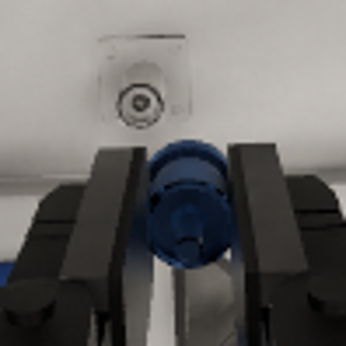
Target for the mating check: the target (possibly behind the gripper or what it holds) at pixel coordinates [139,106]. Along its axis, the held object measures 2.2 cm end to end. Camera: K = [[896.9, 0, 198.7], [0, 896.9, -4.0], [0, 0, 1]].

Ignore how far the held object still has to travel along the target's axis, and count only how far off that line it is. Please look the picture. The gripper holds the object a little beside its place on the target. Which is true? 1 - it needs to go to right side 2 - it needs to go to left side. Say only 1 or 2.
2

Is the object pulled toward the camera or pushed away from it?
pushed

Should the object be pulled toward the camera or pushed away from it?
pulled
